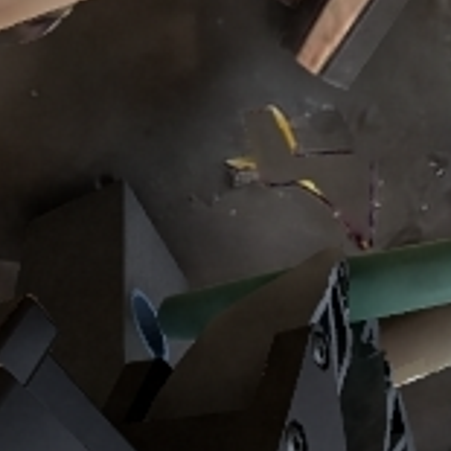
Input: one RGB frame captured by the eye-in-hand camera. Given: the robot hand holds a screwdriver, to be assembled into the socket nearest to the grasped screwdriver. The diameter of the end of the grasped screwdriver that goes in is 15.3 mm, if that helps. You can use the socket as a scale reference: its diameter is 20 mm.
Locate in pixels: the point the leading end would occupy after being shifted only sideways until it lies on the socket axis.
(165, 320)
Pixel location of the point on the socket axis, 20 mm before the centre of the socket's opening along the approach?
(211, 302)
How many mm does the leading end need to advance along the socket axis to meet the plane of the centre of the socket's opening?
5.2 mm
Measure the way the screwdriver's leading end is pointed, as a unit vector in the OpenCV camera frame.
[-0.75, 0.23, 0.62]
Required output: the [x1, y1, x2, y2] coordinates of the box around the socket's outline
[134, 295, 165, 358]
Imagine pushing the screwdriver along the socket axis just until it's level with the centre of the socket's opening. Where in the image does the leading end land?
(150, 325)
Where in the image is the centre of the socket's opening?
(150, 326)
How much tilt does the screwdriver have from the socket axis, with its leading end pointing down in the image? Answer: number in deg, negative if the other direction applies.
-10
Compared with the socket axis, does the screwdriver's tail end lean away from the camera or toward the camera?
toward
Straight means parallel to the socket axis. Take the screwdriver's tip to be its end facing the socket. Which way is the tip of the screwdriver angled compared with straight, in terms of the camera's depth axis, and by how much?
Away from the camera, 28°
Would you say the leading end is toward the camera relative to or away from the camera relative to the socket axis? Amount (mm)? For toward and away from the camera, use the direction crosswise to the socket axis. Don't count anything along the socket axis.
Can't tell exactly from this view: probably between 5.0 mm toward and 8.0 mm away. I'd look again from closer, or from another side.
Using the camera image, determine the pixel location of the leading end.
(166, 319)
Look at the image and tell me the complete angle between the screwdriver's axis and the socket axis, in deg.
29
